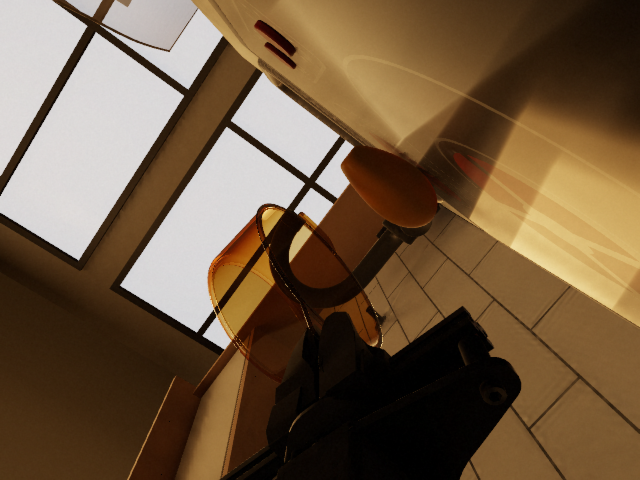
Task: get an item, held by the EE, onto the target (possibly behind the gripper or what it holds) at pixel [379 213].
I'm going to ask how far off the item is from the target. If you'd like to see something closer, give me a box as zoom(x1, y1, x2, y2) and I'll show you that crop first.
zoom(180, 120, 480, 420)
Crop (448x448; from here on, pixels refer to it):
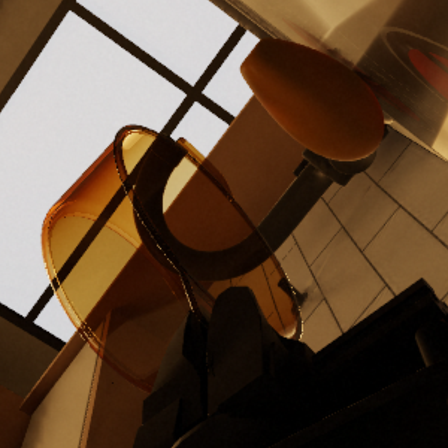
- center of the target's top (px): [297, 139]
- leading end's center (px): [215, 228]
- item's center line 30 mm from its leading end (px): [146, 284]
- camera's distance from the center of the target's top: 21.0 cm
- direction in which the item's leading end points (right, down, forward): [0.74, -0.62, -0.26]
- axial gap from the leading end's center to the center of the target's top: 37 mm
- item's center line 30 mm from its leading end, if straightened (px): [159, 301]
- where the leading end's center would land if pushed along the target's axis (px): [288, 133]
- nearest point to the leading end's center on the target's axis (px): [223, 235]
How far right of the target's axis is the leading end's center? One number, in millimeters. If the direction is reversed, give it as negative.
-3
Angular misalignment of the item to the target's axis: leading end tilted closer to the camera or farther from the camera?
closer
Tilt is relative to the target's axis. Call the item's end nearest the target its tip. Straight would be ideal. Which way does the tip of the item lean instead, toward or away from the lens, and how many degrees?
Toward the lens, 4.2°
